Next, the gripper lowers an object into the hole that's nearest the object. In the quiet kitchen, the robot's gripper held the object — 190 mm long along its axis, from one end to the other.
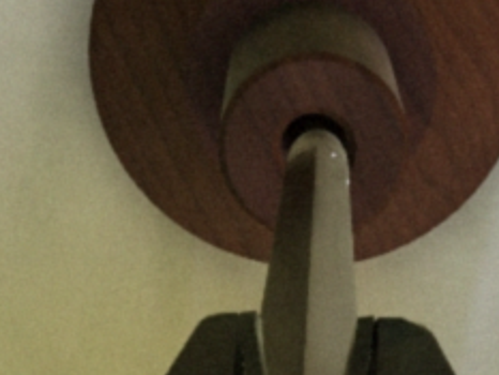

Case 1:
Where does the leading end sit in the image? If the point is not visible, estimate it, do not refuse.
(317, 154)
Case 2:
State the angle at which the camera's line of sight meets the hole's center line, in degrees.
16
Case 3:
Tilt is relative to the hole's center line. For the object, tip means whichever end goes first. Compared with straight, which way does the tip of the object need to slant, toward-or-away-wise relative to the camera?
Toward the camera
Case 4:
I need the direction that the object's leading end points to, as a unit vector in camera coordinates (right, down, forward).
[0.04, 0.06, 1.00]
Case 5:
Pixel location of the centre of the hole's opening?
(314, 148)
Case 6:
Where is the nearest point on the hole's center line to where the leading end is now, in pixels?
(316, 176)
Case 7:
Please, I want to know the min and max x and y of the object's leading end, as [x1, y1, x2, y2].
[291, 128, 344, 181]
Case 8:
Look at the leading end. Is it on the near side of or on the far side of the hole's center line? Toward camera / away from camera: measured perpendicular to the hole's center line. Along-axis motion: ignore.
near side
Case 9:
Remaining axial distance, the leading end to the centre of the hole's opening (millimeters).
12.7 mm
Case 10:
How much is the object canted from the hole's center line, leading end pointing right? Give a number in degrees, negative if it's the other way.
1
